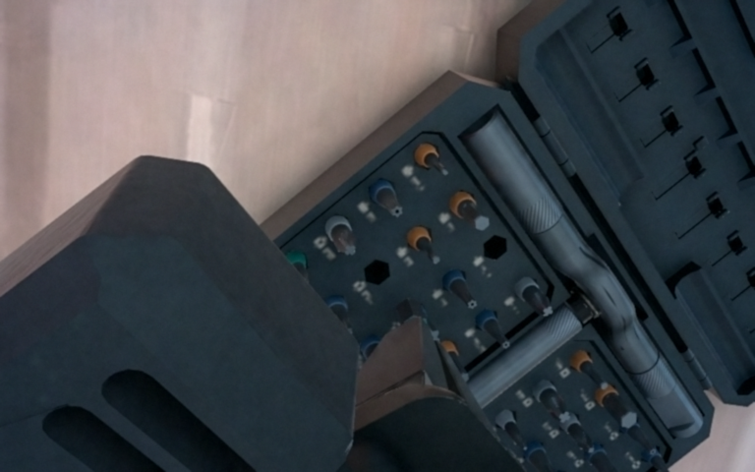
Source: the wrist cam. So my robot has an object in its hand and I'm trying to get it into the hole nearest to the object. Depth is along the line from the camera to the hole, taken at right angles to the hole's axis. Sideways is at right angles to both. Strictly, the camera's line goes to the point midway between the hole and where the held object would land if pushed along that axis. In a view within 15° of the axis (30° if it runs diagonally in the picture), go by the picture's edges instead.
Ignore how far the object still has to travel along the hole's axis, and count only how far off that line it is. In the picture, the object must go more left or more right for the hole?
More left
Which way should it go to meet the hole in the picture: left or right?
Left
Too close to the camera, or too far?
Too far.
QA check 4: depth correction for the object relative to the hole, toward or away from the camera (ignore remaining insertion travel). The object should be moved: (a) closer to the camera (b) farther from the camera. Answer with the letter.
a
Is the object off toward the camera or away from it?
away
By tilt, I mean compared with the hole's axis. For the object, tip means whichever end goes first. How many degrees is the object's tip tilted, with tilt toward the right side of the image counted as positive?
7°
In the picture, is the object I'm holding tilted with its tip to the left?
No
